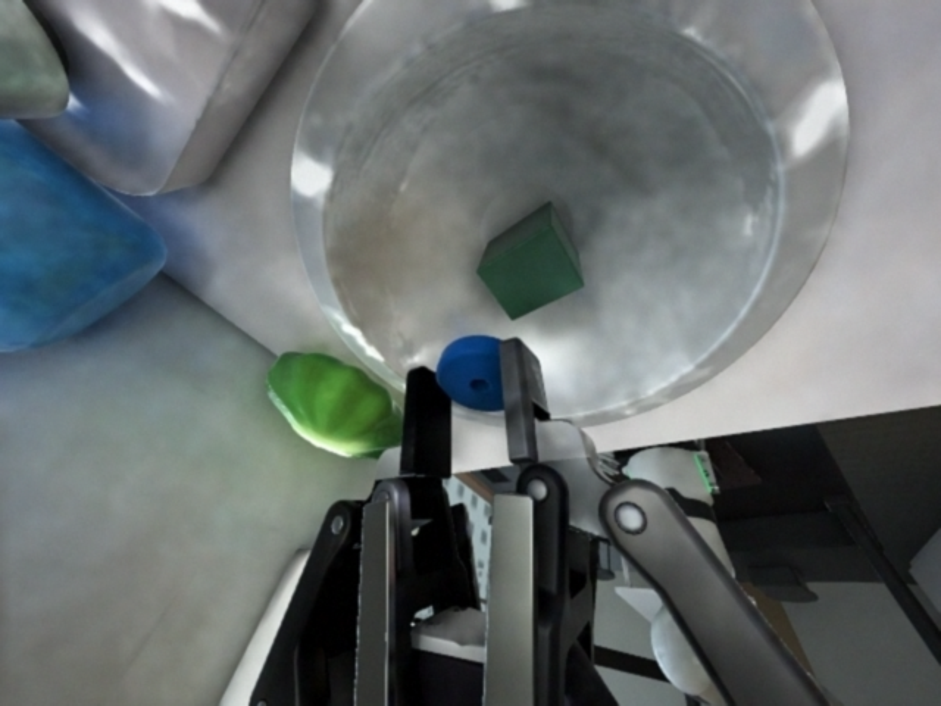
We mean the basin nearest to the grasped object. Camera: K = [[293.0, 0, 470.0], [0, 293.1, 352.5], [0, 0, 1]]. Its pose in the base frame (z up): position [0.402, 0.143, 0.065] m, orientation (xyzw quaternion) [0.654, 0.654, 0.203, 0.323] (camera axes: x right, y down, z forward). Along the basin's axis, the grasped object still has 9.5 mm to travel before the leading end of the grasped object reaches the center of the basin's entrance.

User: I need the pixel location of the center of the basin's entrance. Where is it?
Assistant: [520, 306]
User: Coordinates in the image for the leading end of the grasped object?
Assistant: [484, 366]
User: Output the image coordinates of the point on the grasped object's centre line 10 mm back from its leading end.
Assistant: [480, 386]
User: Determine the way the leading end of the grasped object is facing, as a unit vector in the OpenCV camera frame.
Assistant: [0.18, -0.69, 0.70]
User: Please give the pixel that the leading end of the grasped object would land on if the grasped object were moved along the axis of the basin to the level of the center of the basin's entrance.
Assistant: [487, 350]
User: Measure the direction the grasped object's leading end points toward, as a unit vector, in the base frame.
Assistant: [-0.01, 0.02, -1.00]
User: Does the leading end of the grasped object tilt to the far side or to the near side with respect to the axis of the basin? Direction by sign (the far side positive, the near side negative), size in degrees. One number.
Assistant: -1
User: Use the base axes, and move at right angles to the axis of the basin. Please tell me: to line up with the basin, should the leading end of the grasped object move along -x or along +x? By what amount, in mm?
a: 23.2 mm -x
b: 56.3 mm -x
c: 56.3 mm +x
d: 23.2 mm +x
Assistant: a
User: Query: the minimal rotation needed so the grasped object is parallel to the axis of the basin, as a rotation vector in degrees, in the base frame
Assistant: [-1, -1, 0]
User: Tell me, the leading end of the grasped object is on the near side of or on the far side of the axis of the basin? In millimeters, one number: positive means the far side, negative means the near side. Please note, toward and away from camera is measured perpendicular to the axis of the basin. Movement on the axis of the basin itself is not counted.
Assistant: 24.2
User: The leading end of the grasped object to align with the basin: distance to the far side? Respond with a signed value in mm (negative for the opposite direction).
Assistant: -24.2
